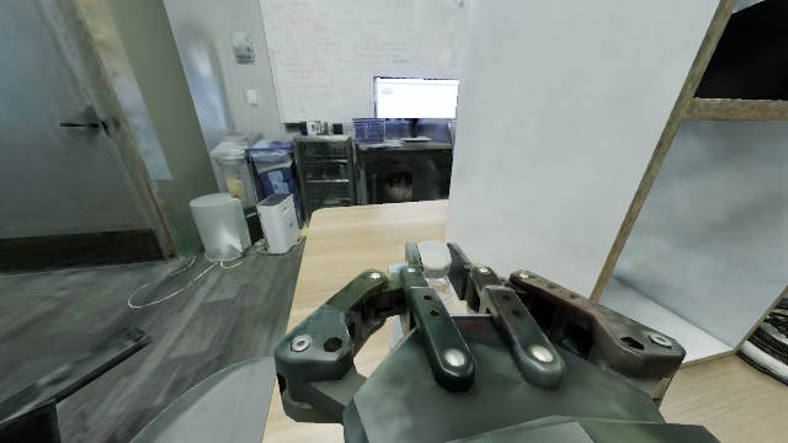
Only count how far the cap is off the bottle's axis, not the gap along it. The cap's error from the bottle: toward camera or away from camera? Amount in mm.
Toward camera, 2.6 mm.
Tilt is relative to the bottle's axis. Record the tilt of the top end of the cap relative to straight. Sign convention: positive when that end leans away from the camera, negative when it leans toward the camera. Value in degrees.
-16°
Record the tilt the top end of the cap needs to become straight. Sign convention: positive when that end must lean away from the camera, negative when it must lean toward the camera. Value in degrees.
16°
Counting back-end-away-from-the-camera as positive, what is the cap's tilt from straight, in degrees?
-16 degrees
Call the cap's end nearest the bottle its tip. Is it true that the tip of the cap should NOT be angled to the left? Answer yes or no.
yes
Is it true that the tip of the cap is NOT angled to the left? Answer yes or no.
no
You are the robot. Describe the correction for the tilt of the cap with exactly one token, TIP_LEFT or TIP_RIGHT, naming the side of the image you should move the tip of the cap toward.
TIP_RIGHT
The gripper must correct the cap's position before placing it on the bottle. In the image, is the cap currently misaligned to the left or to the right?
To the left
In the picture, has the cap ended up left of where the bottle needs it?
Yes
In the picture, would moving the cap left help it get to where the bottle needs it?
No
